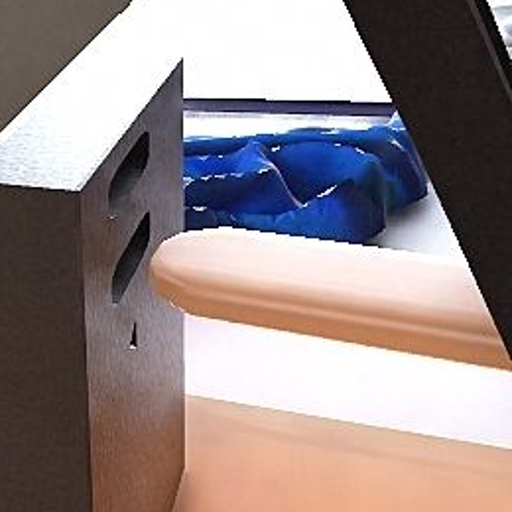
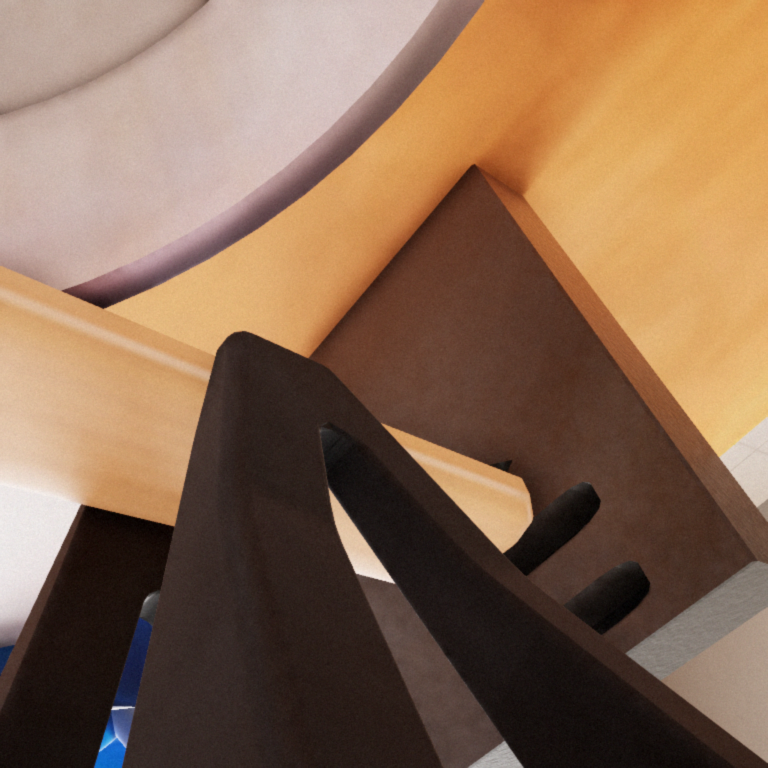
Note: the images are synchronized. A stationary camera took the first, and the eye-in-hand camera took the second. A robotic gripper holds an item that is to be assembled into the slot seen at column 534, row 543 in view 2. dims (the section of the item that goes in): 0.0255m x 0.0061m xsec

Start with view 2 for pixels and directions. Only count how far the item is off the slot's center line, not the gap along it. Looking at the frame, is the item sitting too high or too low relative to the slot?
Too low

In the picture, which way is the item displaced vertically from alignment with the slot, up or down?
Down

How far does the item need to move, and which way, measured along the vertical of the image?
1.7 mm toward the top

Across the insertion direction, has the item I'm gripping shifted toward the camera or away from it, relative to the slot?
It has shifted away from the camera.

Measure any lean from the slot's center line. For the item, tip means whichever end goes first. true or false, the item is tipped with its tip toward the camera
false

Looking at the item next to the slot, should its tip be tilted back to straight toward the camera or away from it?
Its tip should be tilted back toward the camera.

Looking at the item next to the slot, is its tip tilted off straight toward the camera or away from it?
Its tip is tilted off away from the camera.

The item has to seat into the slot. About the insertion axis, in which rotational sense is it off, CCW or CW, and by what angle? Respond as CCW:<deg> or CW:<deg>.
CW:2

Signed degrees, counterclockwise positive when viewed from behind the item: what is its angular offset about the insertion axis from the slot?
-2
